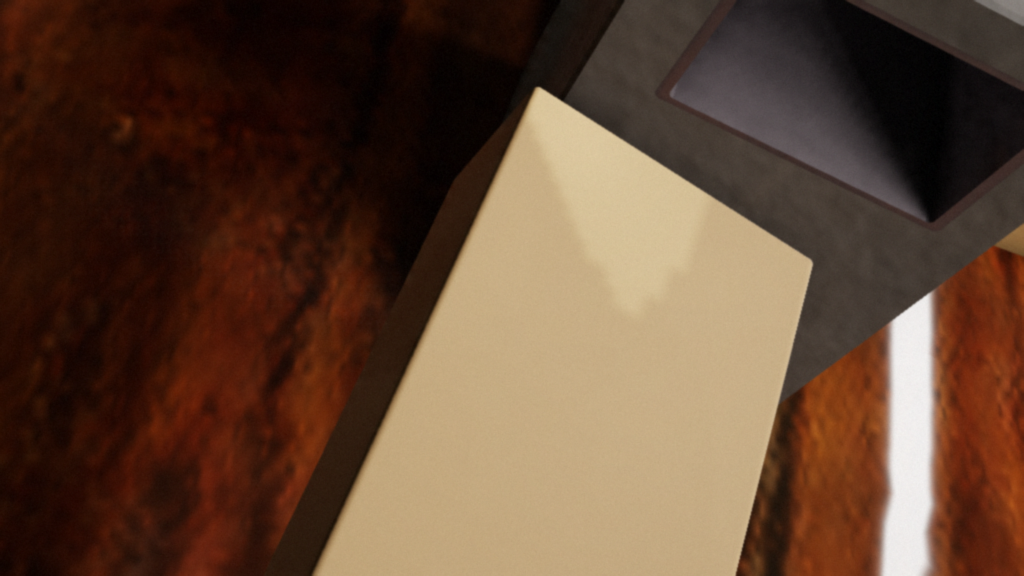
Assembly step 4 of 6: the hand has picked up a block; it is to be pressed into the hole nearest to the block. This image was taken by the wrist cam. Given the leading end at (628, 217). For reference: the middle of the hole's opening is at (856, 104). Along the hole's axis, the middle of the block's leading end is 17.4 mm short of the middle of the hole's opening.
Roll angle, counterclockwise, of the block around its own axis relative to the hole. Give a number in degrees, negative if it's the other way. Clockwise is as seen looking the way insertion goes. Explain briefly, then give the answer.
Across its leading end, its midline runs from (492, 133) to (756, 297)
Matched to the hole, that would run from (484, 144) to (767, 289)
So it's rolled about 7° clockwise
Answer: -7
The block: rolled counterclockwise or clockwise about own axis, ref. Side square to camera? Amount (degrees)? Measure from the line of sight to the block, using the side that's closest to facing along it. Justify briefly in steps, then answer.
Across its leading end, its midline runs from (492, 133) to (756, 297)
Square to the camera, that would run from (477, 163) to (781, 272)
So it's rolled about 19° clockwise
Answer: clockwise, 19°
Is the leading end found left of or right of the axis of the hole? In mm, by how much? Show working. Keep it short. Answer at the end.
Leading end at (628, 217), hole at (856, 104)
Gap along the axis ≈ 17.4 mm
Pushed straight in, it lands at (673, 63)
Its miss has a component of 186.7 px left
Scale that way ≈ 12.08 px/mm
Offset = 186.7 / 12.08 = 15.5 mm
Answer: left, 15.5 mm
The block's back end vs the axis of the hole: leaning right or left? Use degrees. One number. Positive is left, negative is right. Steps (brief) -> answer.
Leading end at (628, 217)
20 mm back along its center line: (546, 439)
If it were straight, that would be at (561, 441)
The difference has a component of 15.1 px left
At about 14.76 px/mm, that's 15.1 / 14.76 = 1.0 mm
Its back end leans asin(1.0 / 20) = 3° that way, so its leading end points right
Answer: 3
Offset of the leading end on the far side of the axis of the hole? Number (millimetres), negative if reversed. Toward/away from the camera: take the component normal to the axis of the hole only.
-0.5
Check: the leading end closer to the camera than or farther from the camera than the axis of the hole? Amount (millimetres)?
closer, 0.5 mm
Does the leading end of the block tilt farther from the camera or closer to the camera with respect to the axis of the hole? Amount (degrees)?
closer, 1°
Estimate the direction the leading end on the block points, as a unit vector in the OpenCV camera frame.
[0.33, -0.78, 0.53]
